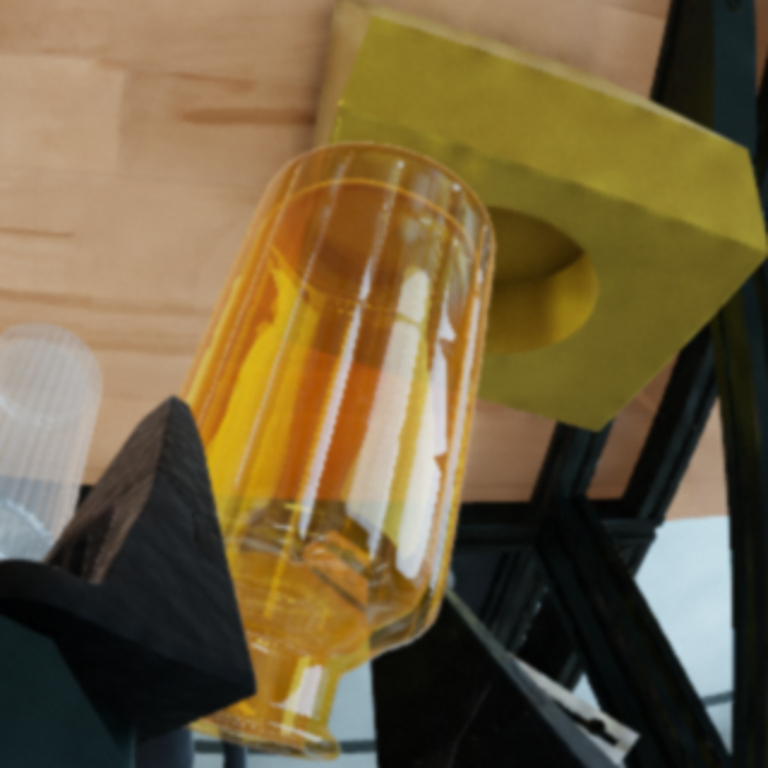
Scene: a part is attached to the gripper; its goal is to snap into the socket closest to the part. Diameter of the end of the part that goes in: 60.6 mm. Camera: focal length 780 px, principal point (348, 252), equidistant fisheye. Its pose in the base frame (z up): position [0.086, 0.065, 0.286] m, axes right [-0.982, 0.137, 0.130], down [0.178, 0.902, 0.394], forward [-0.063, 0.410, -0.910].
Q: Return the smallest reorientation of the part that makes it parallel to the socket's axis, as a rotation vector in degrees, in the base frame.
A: [0, 0, 0]
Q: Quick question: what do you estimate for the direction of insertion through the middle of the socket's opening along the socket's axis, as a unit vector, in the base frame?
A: [-0.38, -0.37, -0.85]
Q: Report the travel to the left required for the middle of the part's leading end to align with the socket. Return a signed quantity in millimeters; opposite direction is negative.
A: -30
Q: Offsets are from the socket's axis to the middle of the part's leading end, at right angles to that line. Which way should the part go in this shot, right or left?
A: It should go right.
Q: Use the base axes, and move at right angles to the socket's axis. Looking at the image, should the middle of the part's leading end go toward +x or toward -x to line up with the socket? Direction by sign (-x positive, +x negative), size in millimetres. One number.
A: 26
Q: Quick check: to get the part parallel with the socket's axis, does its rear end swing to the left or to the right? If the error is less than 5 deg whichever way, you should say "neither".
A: neither
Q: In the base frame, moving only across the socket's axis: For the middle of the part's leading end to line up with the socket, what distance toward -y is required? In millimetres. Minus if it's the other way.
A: -22
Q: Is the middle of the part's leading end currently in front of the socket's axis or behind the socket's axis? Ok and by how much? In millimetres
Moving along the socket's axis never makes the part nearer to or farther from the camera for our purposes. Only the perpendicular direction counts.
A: In front, 16 mm
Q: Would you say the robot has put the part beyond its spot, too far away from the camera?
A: No
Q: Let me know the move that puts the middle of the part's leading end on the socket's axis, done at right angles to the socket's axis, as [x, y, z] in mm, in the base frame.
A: [-25.9, 22.3, 2.0]
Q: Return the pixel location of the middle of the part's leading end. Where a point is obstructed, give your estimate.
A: (378, 227)
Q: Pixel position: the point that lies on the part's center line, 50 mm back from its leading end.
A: (333, 392)
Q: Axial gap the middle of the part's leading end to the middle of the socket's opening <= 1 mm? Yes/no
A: Yes
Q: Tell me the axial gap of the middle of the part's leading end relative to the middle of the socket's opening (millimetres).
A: 1 mm
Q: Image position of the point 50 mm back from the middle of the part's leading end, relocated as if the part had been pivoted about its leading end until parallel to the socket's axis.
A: (333, 393)
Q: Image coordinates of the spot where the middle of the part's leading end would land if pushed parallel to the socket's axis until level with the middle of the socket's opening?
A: (379, 225)
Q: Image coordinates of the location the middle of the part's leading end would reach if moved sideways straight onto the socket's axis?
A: (483, 289)
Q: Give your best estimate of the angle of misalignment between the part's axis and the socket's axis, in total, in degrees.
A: 1 deg
